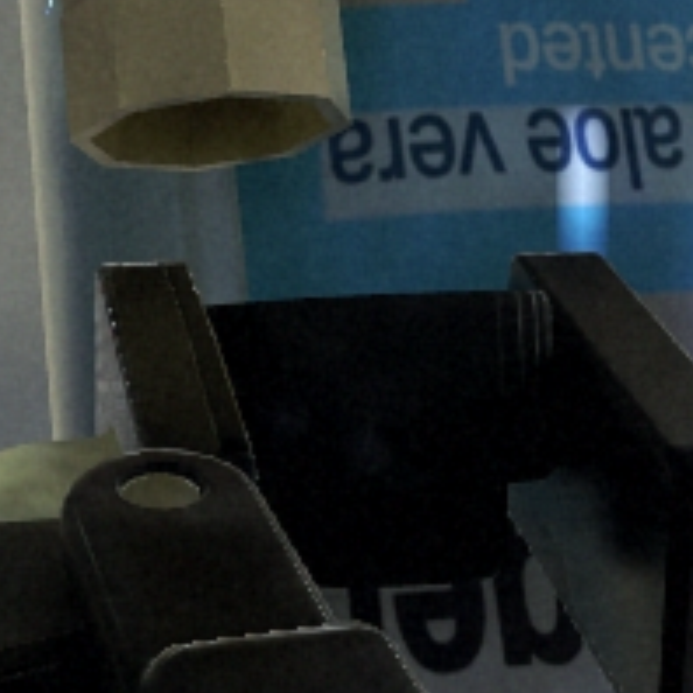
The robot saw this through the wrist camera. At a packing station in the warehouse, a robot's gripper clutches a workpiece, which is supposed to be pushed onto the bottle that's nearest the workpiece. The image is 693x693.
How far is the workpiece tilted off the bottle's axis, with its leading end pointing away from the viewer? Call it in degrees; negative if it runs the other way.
-9
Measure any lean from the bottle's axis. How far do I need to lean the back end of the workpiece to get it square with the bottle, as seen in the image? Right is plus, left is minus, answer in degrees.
2°
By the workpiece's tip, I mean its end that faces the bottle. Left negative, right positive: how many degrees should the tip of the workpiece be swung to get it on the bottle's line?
-2°
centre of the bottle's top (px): (211, 133)
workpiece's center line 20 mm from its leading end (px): (377, 568)
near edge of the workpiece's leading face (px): (365, 293)
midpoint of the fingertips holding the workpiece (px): (334, 368)
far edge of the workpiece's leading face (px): (357, 308)
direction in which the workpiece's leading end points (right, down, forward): [-0.04, -0.99, 0.10]
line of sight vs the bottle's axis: 74 degrees
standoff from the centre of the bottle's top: 15 mm
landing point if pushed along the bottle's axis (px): (340, 118)
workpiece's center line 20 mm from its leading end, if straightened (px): (390, 567)
